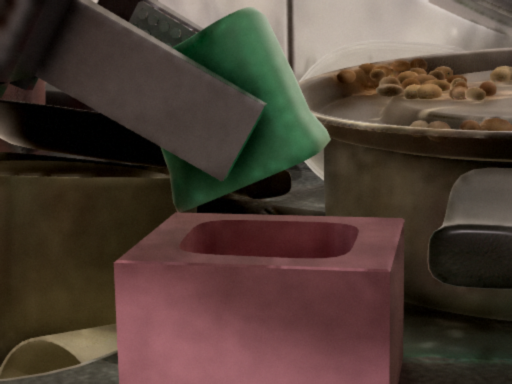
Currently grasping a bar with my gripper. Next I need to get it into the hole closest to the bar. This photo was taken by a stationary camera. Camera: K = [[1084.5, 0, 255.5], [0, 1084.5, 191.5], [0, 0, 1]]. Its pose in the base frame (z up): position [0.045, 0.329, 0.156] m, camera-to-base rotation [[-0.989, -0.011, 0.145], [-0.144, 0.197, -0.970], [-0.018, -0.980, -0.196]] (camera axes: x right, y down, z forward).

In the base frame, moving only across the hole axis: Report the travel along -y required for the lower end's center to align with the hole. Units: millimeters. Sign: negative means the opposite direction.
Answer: 0
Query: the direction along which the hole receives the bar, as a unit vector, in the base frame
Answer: [0.00, 0.00, -1.00]
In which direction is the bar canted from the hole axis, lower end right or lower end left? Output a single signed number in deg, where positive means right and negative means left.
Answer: 23
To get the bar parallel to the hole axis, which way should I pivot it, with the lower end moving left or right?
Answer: Left
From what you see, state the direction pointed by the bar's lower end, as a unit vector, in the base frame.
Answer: [-0.40, 0.02, -0.92]
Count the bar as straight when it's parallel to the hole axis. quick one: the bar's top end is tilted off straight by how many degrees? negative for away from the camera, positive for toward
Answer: -5°
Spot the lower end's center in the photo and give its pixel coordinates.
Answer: (253, 175)
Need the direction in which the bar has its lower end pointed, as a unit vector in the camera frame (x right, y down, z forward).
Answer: [0.41, 0.91, 0.11]
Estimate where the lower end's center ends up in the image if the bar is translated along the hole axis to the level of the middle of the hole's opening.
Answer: (255, 237)
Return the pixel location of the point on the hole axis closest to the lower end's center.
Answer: (268, 175)
